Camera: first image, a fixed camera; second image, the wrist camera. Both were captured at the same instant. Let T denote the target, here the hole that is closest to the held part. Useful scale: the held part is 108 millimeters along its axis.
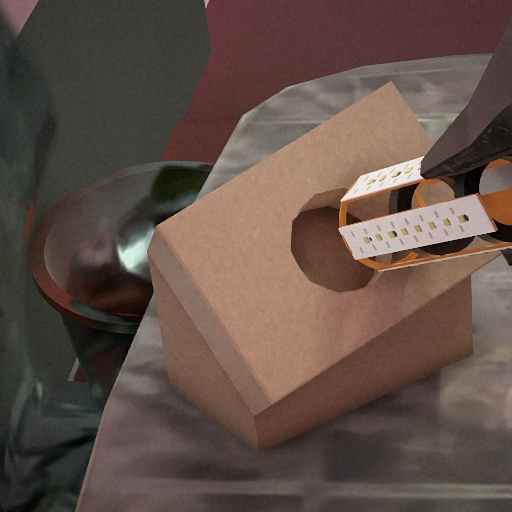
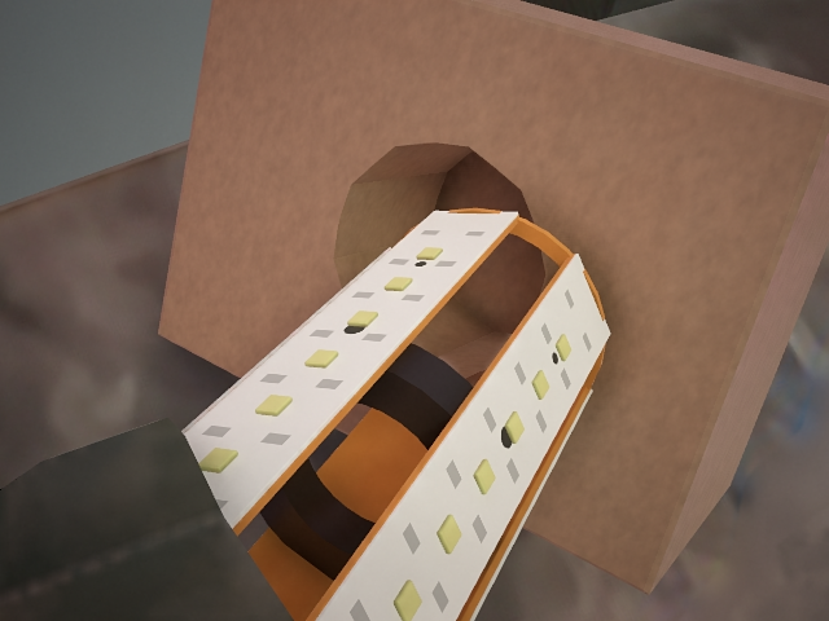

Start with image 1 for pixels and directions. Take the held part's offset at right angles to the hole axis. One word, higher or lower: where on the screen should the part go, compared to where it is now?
lower

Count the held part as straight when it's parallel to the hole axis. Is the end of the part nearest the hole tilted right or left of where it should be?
left

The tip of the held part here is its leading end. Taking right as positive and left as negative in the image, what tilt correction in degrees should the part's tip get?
15°

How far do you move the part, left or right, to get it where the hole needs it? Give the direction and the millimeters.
15 mm left

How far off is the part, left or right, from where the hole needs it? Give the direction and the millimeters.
15 mm right

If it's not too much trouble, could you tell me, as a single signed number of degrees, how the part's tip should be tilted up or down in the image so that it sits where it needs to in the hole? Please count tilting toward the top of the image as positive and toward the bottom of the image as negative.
-4°
